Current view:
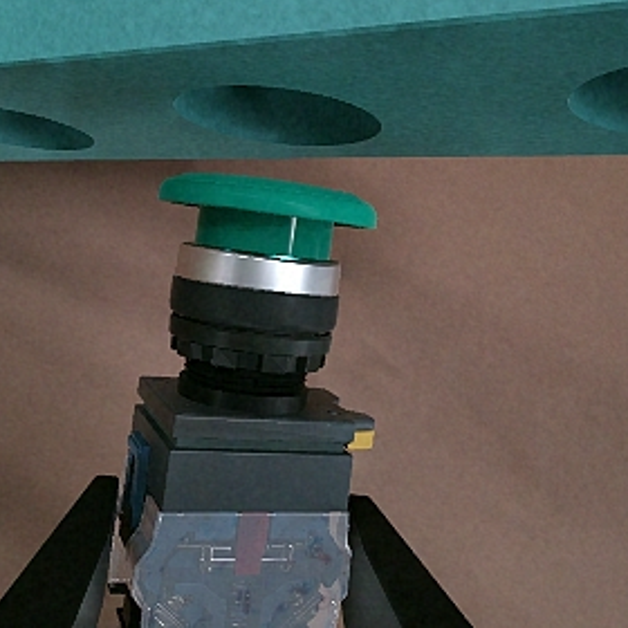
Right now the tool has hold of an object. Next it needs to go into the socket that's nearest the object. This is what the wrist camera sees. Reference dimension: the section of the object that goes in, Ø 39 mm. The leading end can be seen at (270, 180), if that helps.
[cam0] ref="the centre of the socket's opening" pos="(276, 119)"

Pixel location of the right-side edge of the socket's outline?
(380, 131)

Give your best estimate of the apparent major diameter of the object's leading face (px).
186 px

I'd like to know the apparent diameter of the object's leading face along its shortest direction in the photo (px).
12 px

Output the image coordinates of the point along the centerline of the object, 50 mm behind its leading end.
(233, 461)

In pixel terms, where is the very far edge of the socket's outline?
(274, 143)

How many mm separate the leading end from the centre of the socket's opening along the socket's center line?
14 mm

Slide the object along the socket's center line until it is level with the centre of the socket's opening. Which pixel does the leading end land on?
(279, 103)

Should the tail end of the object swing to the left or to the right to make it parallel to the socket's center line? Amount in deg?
right, 0.6°

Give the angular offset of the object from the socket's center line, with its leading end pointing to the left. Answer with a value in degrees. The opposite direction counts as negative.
-0.6

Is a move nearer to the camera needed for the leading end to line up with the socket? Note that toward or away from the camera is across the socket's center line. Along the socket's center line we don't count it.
no

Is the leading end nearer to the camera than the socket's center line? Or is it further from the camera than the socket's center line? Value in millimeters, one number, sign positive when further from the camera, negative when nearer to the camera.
-11

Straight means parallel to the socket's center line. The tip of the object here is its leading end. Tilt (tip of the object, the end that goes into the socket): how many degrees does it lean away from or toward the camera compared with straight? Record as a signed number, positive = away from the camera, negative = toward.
-7.0°

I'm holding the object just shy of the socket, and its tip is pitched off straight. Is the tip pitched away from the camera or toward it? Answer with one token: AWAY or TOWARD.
TOWARD
